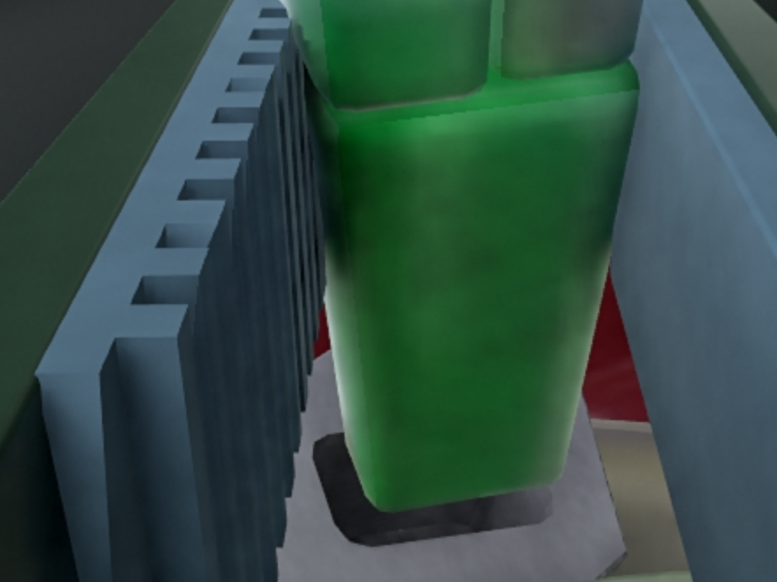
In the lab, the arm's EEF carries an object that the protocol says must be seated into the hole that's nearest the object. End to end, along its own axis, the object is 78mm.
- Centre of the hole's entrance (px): [433, 478]
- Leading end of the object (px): [453, 463]
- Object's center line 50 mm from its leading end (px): [471, 194]
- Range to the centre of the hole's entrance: 13.2 cm
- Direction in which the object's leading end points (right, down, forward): [-0.03, 0.59, 0.81]
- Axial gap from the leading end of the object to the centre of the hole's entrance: 3.2 mm
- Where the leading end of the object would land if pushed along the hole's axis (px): [449, 474]
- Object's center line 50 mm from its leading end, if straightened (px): [540, 198]
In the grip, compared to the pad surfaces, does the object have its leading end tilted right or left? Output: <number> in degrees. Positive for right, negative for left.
-1
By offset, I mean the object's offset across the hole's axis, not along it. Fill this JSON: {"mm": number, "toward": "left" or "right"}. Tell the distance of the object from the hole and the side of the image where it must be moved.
{"mm": 1.6, "toward": "left"}
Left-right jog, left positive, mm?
1.6 mm
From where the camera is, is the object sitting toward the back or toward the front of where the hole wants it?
back
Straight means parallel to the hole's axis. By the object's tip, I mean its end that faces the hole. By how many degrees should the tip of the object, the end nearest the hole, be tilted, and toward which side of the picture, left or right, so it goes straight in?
6° to the left
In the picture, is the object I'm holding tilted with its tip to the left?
No
